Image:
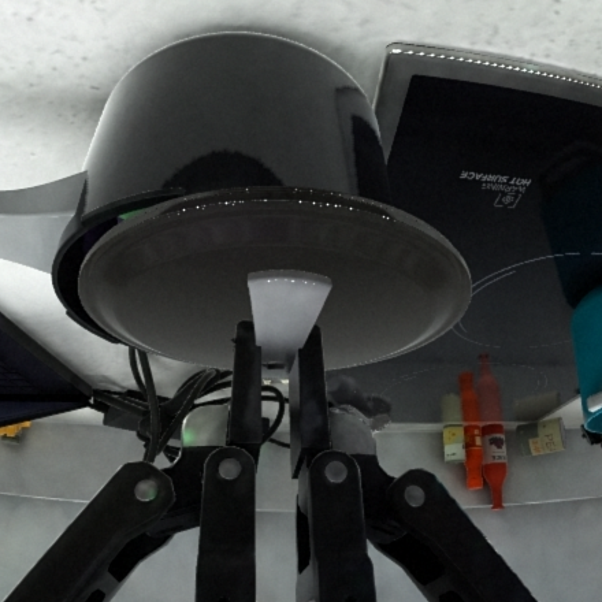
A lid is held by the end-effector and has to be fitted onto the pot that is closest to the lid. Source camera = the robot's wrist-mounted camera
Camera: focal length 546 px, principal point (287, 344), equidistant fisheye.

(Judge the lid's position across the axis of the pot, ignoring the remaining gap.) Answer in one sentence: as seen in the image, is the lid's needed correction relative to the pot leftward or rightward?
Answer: Its needed correction is leftward.
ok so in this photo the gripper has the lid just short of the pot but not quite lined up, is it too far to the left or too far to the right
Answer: too far to the right
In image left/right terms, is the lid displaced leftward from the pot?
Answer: No
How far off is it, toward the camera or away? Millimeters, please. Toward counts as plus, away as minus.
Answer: +15.3 mm
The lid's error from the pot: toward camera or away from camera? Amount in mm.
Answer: Toward camera, 15.3 mm.
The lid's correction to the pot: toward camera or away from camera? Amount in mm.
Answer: Away from camera, 15.3 mm.
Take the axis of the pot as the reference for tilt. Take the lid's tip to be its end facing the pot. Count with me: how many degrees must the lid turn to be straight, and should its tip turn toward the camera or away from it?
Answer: 2.0 degrees, away from the camera.
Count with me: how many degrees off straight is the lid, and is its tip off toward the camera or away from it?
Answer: 2.0 degrees, toward the camera.
